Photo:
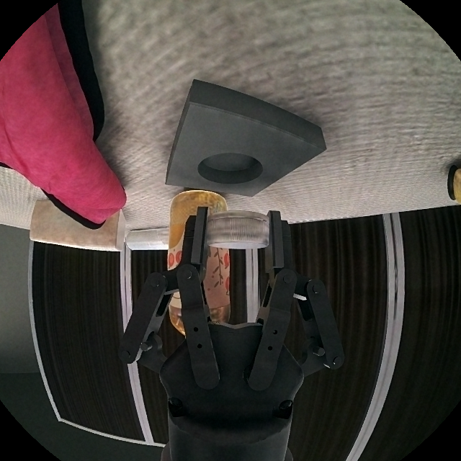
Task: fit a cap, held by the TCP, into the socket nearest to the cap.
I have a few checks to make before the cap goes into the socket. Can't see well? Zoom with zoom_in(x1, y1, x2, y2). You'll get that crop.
zoom_in(150, 140, 320, 310)
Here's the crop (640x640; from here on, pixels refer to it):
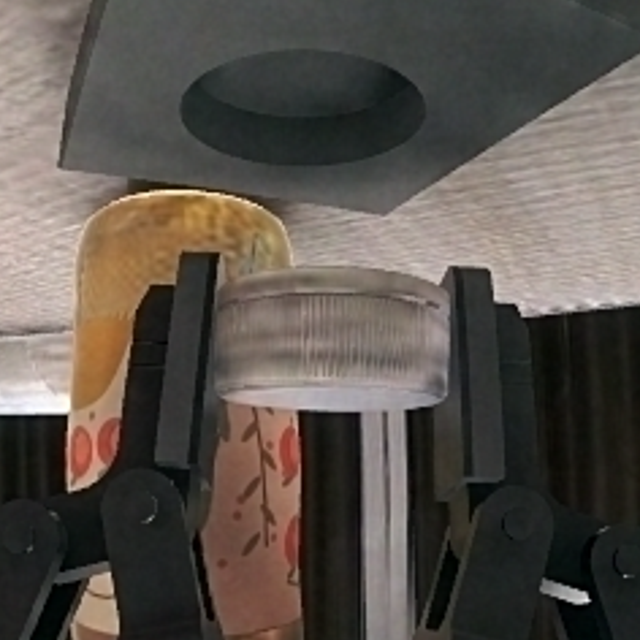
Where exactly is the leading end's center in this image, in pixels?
(332, 297)
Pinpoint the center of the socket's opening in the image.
(302, 116)
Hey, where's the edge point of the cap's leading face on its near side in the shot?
(335, 264)
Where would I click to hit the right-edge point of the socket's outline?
(425, 117)
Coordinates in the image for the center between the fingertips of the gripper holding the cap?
(333, 308)
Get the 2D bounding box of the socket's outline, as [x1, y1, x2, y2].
[179, 50, 426, 166]
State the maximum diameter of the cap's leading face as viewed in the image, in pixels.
232
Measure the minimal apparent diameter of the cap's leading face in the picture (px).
57
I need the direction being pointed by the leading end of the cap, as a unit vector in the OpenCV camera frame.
[0.02, -0.98, 0.18]
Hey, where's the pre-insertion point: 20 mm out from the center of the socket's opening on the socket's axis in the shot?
(302, 228)
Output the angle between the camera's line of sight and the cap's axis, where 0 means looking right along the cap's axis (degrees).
76.0
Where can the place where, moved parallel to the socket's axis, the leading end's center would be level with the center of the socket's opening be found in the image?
(331, 151)
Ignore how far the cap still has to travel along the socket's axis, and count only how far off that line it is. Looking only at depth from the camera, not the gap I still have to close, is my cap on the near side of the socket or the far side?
It's on the far side.
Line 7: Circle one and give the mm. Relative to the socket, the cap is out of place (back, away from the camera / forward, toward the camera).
Back, away from the camera, 14 mm
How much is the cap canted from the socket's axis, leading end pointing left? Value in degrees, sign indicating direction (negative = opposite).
-1.3
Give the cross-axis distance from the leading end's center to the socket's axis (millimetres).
15
